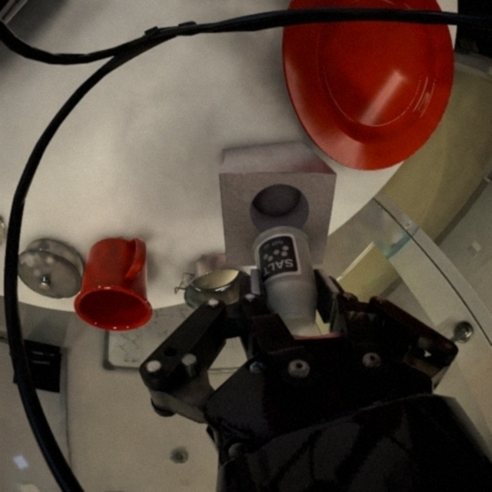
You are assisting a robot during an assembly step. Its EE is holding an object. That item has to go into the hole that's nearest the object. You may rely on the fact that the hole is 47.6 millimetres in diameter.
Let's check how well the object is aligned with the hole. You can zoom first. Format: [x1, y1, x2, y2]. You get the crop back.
[180, 140, 400, 360]
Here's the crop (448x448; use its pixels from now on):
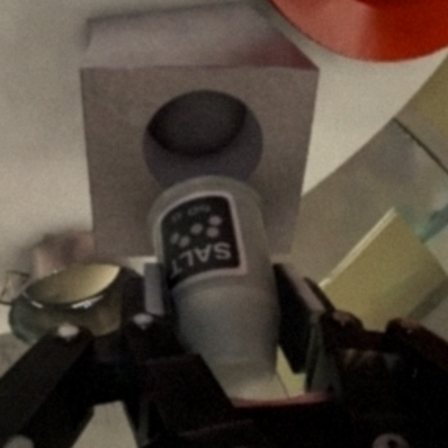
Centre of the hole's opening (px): (203, 147)
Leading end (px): (206, 220)
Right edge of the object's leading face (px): (265, 209)
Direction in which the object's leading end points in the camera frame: [-0.01, -0.67, 0.74]
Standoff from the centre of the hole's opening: 16.9 mm
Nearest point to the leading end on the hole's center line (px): (208, 168)
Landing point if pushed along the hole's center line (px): (202, 197)

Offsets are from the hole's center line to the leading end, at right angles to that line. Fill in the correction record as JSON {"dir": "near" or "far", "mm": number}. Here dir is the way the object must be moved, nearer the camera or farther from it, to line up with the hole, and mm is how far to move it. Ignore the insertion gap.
{"dir": "near", "mm": 22.7}

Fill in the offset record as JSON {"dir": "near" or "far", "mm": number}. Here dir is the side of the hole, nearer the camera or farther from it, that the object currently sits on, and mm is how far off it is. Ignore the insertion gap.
{"dir": "far", "mm": 22.7}

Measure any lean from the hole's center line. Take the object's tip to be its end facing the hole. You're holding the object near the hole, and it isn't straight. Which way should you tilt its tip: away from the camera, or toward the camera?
away

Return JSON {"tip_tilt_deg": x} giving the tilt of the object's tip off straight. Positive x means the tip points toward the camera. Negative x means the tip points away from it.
{"tip_tilt_deg": 8}
